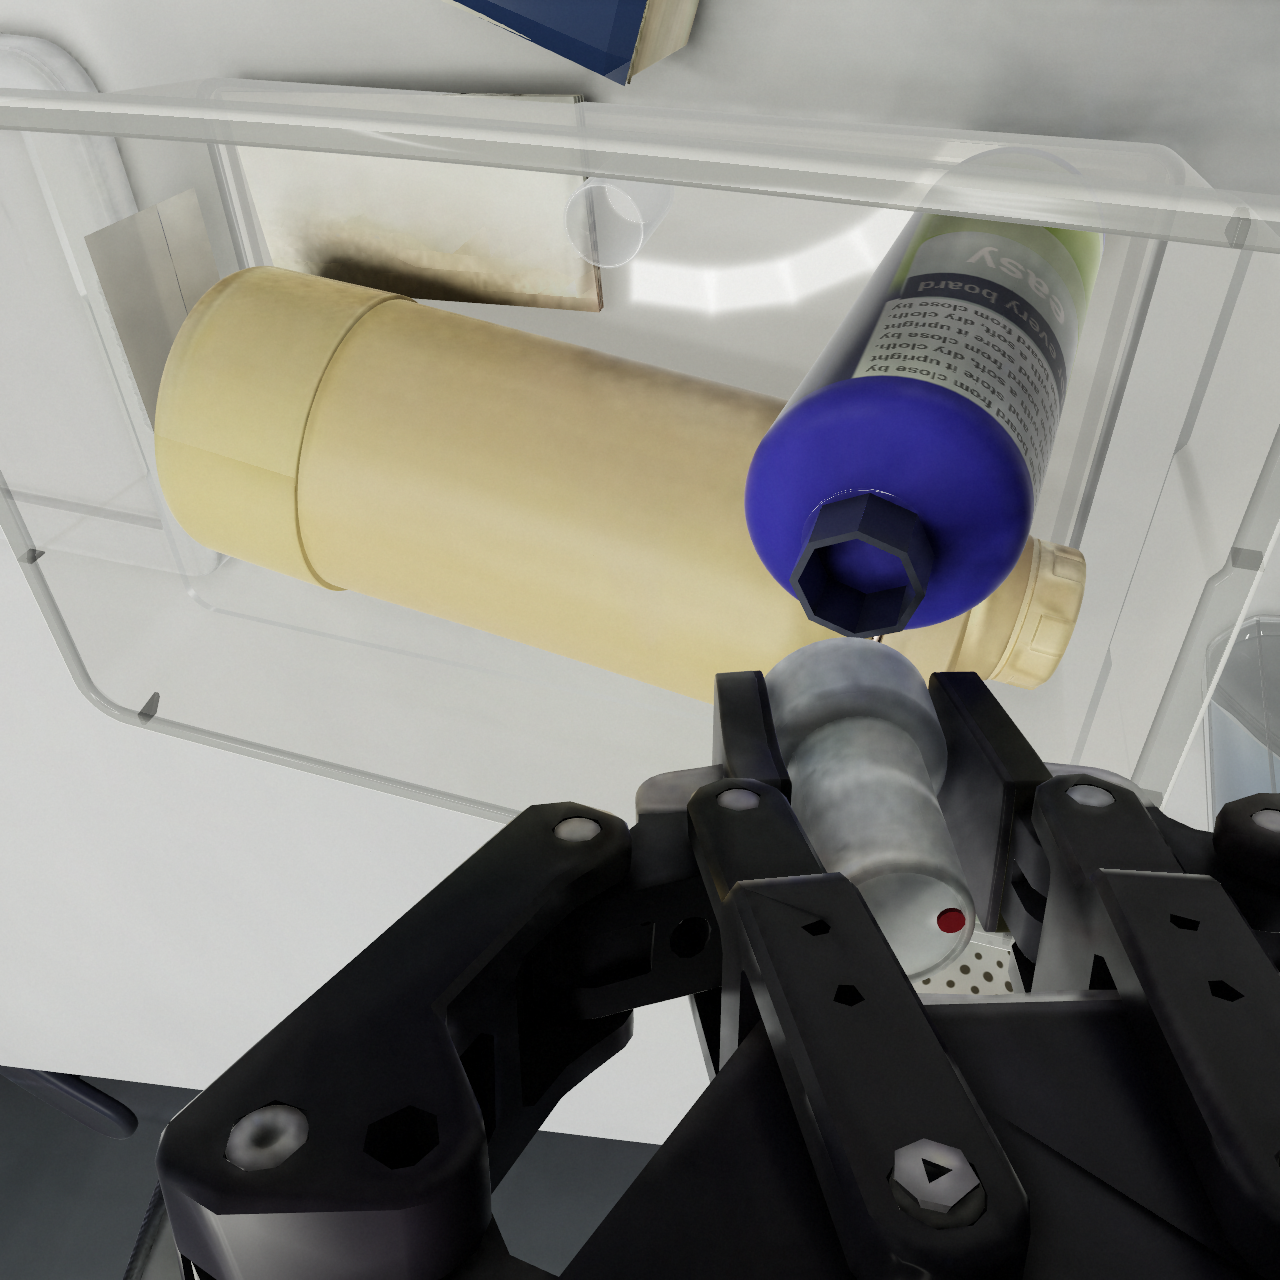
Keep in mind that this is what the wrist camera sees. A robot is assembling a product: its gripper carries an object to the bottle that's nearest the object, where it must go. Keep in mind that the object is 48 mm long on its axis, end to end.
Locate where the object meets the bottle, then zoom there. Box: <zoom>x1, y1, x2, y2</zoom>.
<zoom>550, 360, 1210, 1020</zoom>
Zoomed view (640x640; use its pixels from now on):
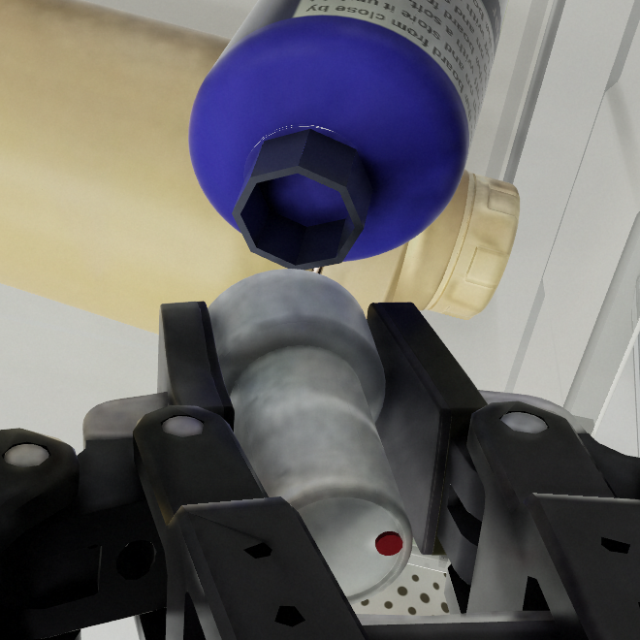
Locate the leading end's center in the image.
(280, 346)
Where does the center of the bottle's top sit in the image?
(296, 220)
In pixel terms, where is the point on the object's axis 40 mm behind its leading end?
(335, 508)
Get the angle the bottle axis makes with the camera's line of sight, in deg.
37°
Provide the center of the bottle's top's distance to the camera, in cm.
19.2 cm
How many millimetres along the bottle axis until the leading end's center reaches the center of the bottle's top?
26.4 mm
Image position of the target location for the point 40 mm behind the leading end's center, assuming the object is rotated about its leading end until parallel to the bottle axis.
(222, 548)
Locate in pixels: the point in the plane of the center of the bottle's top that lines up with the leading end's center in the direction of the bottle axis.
(308, 246)
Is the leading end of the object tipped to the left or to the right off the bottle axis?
Left
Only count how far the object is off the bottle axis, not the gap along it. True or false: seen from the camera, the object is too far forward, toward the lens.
False
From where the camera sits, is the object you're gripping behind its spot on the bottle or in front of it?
Behind
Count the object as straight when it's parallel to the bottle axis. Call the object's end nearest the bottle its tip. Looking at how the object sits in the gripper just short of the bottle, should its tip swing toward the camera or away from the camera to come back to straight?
Its tip should swing 17° toward the camera.
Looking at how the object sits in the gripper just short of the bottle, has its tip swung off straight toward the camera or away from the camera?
Its tip has swung 17° away from the camera.
